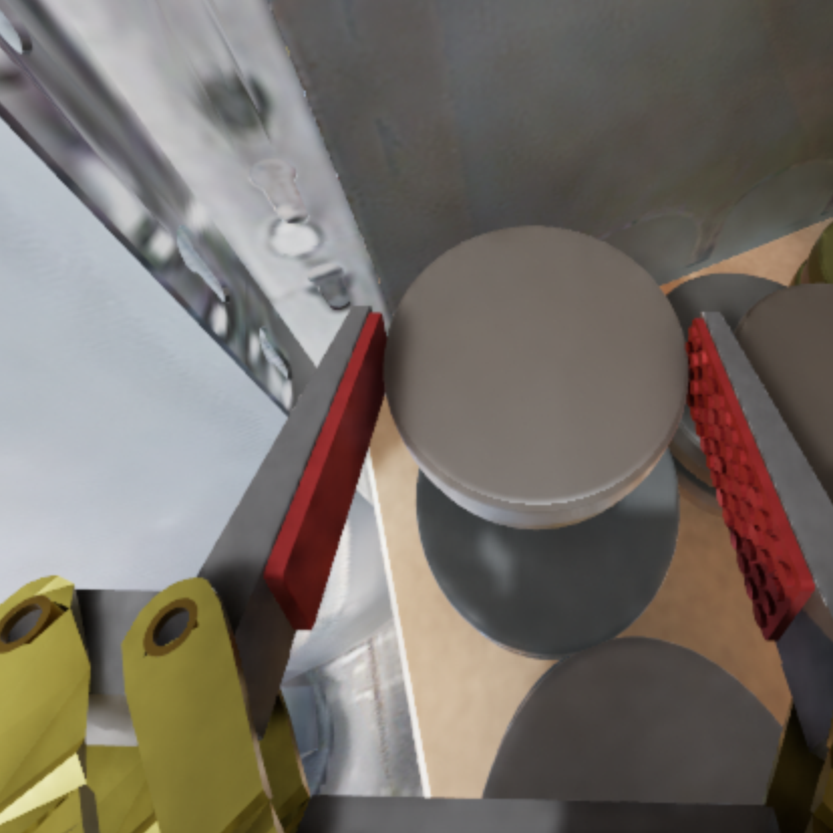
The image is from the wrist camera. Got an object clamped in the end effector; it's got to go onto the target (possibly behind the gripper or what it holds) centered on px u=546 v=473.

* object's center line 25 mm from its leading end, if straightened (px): (533, 335)
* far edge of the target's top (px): (547, 351)
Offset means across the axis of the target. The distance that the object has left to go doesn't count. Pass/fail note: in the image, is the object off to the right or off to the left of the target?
Off to the left
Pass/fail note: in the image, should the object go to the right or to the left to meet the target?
To the right
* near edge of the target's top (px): (545, 653)
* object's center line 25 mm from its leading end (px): (535, 334)
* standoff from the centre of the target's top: 21.7 mm
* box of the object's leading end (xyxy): [404, 273, 664, 529]
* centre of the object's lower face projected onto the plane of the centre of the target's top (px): (534, 406)
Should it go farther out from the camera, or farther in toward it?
Farther in toward the camera, 19.7 mm.
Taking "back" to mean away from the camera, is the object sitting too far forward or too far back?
too far back
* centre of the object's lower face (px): (534, 377)
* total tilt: 1°
